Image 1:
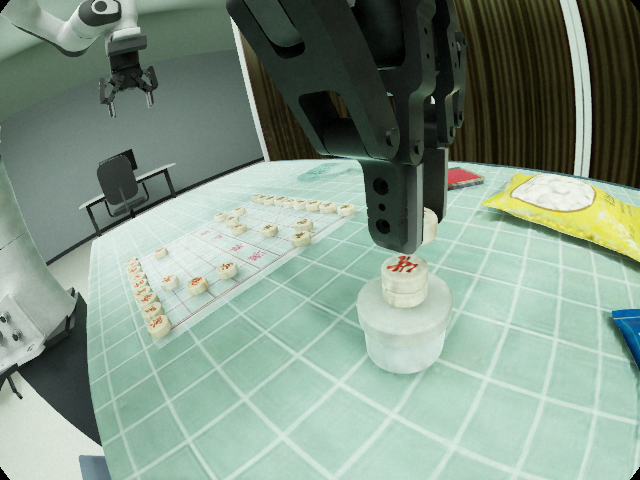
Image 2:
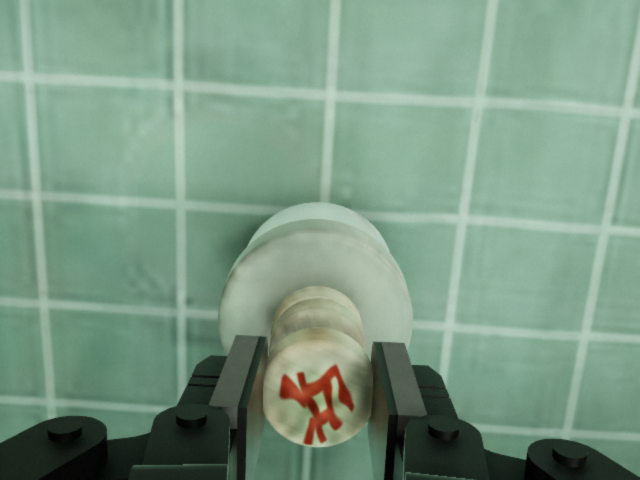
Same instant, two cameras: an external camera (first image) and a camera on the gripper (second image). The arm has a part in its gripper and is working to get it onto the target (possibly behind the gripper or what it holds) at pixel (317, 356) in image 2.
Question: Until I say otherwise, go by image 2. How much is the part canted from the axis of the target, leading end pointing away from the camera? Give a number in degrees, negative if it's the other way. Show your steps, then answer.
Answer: If it were straight, the part would be seen about 28° from end-on
It's seen about 25° from end-on
Its tail end leans 28 - 25 = 3° closer to the camera, so its leading end points farther from the camera
Answer: +3
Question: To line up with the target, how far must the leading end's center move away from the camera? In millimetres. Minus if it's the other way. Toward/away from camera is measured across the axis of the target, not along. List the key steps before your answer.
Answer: Image 2: leading end at (318, 377), target at (317, 356)
Image 1: leading end at (410, 234), target at (404, 265)
Let g be the gap along the axis, d the offset away from image 2's camera, and s the offset to the right in image 2
s ≈ 0.4 mm
In image 2 it looks 4.6 mm out along the axis: 0.45 g + 0.89 d = 4.6
In image 1 it looks 14.4 mm out along the axis: 0.83 g + 0.27 d - 0.49 s = 14.4
Solving: g = 19.0 mm, d = -4.5 mm
Answer: +4.5
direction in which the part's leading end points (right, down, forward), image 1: [0.16, 0.86, 0.48]
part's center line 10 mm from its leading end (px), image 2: (317, 397)
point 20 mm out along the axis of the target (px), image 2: (315, 396)
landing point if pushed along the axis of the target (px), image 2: (319, 340)
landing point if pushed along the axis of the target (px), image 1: (411, 267)
